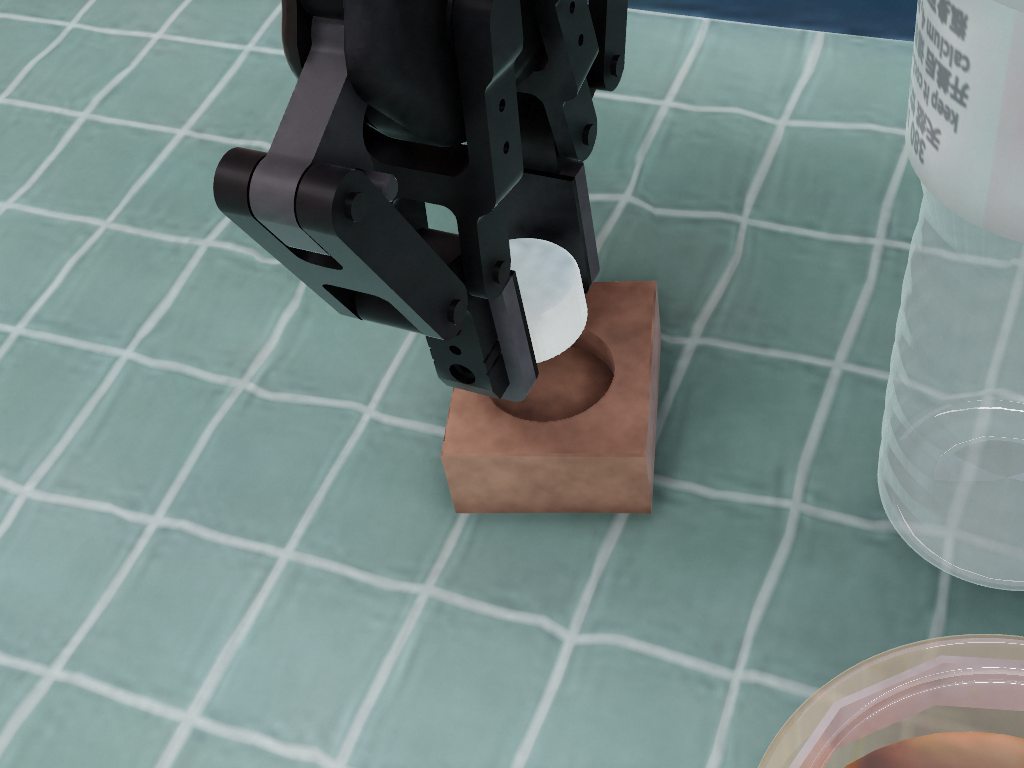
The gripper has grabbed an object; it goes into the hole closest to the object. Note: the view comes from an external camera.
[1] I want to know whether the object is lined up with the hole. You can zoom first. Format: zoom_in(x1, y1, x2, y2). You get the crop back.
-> zoom_in(410, 250, 720, 560)
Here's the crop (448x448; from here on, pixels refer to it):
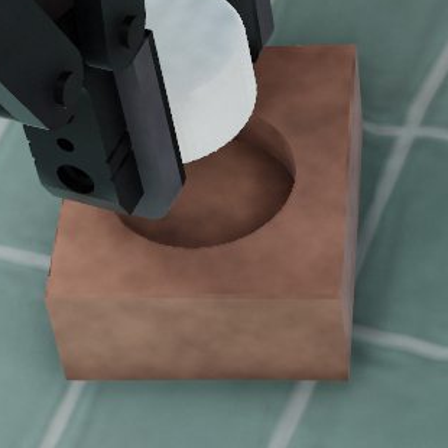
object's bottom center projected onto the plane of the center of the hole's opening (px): (177, 167)
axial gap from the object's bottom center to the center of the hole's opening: 16.4 mm
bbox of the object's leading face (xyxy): [76, 38, 256, 168]
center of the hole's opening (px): (200, 175)

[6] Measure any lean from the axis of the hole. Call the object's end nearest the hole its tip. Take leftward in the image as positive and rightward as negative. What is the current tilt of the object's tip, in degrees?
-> -2°

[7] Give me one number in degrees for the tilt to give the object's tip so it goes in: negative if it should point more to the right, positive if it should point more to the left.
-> +2°
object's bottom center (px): (165, 101)

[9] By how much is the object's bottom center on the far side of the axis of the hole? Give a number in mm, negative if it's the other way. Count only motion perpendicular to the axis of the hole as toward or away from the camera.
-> 2.6
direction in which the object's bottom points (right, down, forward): [0.16, 0.67, 0.72]
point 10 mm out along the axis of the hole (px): (194, 135)
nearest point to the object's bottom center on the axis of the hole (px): (189, 109)
